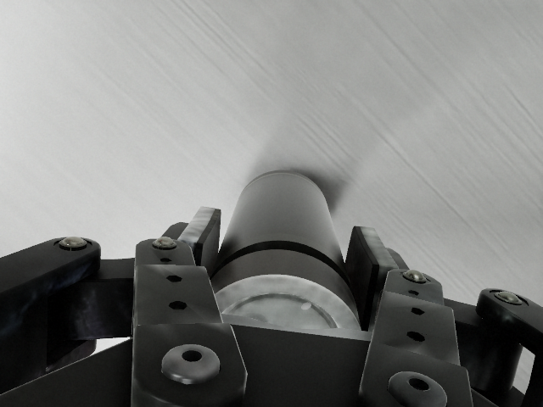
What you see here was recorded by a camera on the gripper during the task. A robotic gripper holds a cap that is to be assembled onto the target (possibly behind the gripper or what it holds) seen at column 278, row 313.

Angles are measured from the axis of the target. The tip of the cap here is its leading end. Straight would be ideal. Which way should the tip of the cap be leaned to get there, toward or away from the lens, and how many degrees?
Away from the lens, 6°
